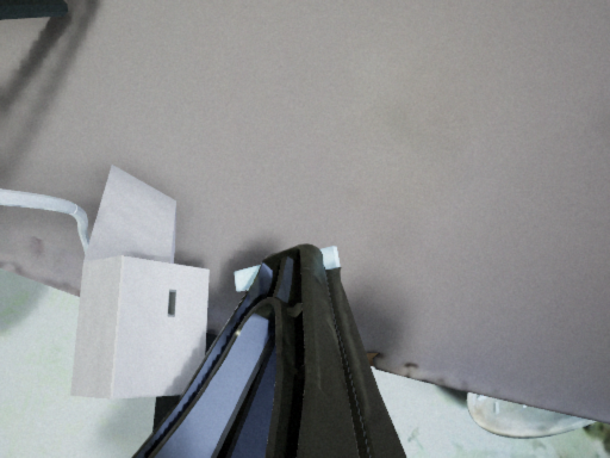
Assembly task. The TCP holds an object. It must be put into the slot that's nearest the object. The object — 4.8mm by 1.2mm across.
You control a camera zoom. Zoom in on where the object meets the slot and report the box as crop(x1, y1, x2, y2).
crop(150, 220, 280, 350)
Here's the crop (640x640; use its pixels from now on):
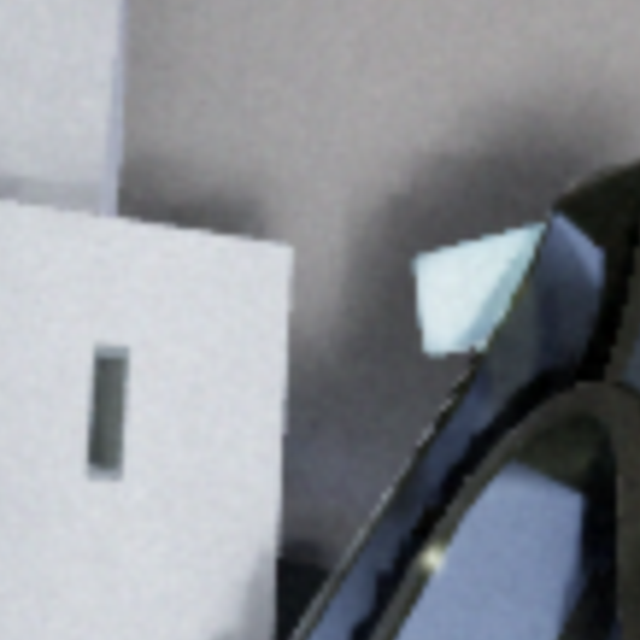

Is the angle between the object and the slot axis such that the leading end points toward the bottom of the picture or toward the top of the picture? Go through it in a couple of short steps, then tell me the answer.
Leading end at (426, 306)
10 mm back along its center line: (565, 270)
If it were straight, that would be at (578, 289)
The difference has a component of 20.4 px toward the top of the picture
At about 21.86 px/mm, that's 20.4 / 21.86 = 0.9 mm
Its rear end leans asin(0.9 / 10) = 5° that way, so its leading end points toward the bottom of the picture
Answer: Down

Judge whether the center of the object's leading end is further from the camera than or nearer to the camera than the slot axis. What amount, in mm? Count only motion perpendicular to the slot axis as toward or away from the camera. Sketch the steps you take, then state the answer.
Leading end at (426, 306), slot at (107, 411)
Gap along the axis ≈ 14.0 mm
Pushed straight in, it lands at (236, 326)
Its miss has a component of 134.4 px further from the camera
Scale that way ≈ 15.91 px/mm
Offset = 134.4 / 15.91 = 8.4 mm
Answer: Further, 8.4 mm

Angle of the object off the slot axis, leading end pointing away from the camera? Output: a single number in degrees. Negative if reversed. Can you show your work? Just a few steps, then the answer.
If it were straight, the object would be seen about 44° from end-on
It's seen about 41° from end-on
Its rear end leans 44 - 41 = 3° nearer to the camera, so its leading end points further from the camera
Answer: 3

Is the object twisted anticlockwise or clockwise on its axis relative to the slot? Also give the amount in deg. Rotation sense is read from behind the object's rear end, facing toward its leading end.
Anticlockwise, 4°

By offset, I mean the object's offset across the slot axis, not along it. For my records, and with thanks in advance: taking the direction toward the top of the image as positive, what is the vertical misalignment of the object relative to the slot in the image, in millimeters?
+3.6 mm

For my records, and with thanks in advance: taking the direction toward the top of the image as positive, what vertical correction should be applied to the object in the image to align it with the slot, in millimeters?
-3.6 mm
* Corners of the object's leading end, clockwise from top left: (413, 256), (432, 257), (440, 355), (421, 355)
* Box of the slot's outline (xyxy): [88, 354, 126, 469]
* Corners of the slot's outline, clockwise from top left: (95, 354), (126, 358), (119, 469), (88, 466)
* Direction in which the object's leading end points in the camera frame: [-0.72, 0.23, 0.66]
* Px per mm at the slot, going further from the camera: 16.7
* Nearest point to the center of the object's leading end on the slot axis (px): (300, 395)
